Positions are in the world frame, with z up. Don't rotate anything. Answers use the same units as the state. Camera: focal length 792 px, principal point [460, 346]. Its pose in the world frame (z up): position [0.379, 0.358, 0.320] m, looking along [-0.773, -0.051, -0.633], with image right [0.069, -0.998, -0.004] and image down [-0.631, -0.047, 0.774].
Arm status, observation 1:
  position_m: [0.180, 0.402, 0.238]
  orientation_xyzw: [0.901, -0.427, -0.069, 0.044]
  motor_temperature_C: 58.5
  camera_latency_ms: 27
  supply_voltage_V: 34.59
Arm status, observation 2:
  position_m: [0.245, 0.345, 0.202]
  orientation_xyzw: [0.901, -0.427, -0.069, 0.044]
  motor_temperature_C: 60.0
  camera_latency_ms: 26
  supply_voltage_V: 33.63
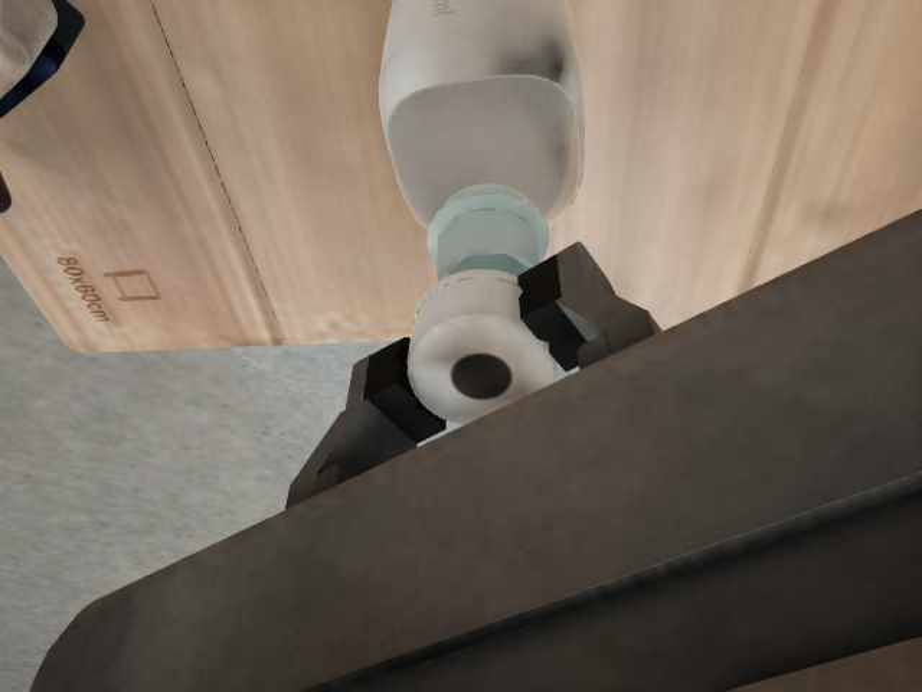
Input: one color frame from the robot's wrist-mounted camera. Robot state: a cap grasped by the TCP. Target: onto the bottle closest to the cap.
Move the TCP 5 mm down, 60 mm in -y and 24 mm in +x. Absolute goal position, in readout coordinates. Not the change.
[0.269, 0.285, 0.197]

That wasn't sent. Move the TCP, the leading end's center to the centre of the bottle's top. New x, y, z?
[0.242, 0.343, 0.187]
